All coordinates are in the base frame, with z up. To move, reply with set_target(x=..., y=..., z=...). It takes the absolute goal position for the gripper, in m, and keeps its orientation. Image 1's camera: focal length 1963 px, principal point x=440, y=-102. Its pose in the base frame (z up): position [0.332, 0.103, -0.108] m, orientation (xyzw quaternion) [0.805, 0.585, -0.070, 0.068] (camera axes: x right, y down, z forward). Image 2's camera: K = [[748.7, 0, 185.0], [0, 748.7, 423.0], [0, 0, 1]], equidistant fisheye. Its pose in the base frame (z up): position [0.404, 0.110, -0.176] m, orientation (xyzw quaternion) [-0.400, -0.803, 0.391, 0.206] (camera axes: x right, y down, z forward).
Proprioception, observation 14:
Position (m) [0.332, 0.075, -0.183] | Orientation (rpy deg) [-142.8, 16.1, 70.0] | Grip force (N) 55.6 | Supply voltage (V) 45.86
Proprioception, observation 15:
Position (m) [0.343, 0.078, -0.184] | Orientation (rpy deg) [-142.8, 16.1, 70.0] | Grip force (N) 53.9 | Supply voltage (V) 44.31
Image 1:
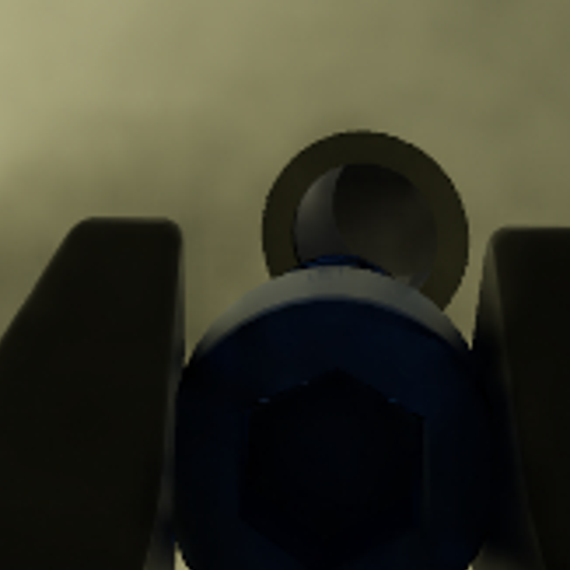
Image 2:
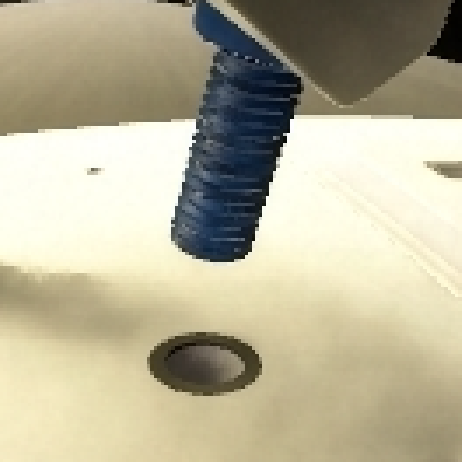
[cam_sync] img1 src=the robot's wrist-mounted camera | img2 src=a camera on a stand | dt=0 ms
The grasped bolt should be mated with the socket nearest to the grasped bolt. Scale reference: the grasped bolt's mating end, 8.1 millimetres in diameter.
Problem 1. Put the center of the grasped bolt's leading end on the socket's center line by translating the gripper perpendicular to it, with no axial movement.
set_target(x=0.341, y=0.076, z=-0.184)
